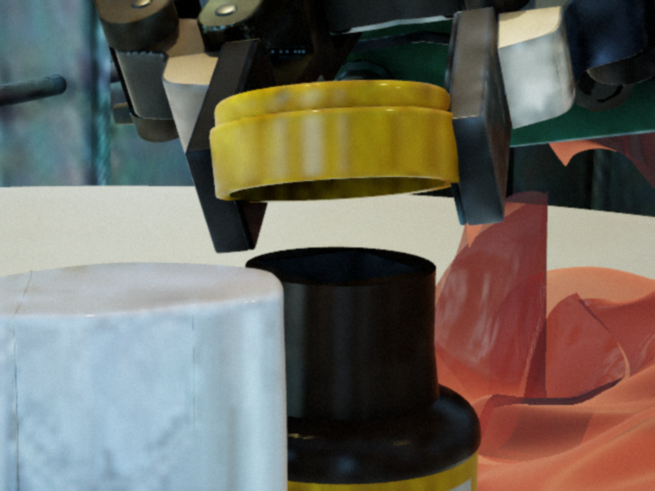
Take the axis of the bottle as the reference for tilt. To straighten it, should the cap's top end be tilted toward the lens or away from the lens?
Toward the lens, 15 degrees.

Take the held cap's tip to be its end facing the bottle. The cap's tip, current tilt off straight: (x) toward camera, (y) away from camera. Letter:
x

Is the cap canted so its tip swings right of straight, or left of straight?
Right
